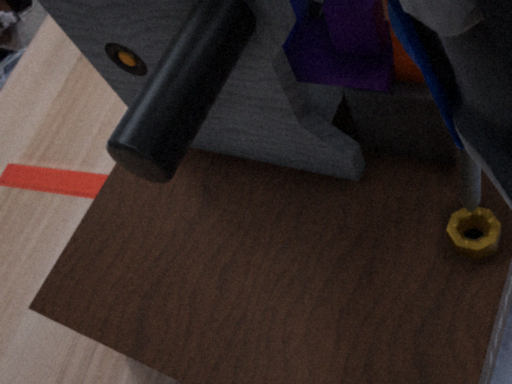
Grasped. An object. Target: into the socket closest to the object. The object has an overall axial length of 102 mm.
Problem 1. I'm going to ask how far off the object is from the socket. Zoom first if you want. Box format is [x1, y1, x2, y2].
[392, 150, 512, 270]
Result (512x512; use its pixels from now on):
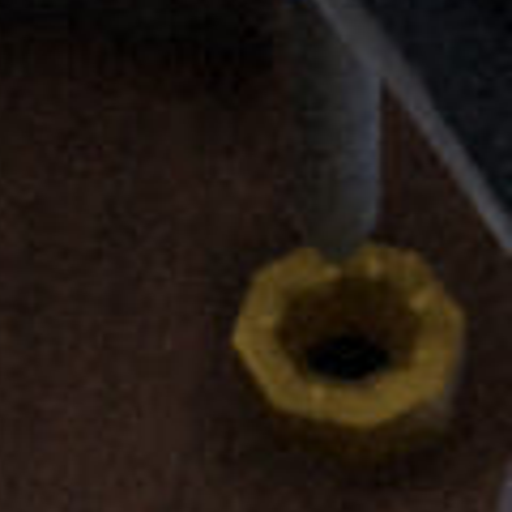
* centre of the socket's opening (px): (346, 329)
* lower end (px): (335, 256)
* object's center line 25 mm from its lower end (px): (332, 88)
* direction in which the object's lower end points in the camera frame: [0.33, 0.50, 0.80]
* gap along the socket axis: 1.1 mm
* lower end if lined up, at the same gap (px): (345, 322)
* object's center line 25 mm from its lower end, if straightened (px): (327, 88)
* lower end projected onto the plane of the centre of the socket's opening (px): (336, 263)
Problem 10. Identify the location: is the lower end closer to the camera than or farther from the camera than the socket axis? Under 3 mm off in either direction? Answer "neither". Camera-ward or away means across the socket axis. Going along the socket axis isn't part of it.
farther
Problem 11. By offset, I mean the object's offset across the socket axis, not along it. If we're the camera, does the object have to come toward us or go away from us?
toward us
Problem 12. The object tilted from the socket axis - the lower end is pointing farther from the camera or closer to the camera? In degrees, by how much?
0 degrees
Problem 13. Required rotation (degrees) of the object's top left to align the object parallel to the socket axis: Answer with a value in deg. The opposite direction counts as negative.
1
